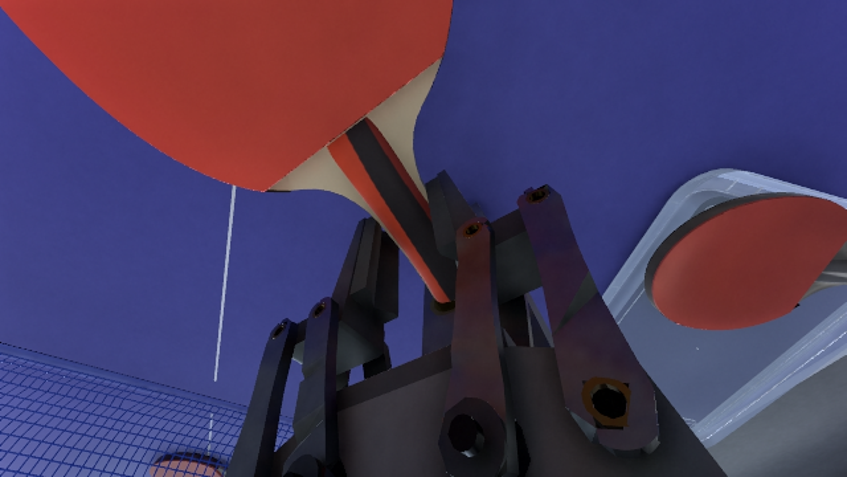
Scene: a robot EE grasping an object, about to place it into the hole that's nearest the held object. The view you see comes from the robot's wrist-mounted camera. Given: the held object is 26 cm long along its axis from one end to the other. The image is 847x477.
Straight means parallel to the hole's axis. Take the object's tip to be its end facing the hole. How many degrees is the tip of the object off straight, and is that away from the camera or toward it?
4°, away from the camera
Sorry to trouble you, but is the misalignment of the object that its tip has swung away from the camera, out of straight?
Yes
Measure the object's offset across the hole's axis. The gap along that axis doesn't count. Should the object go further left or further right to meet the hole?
left
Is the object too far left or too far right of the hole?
right
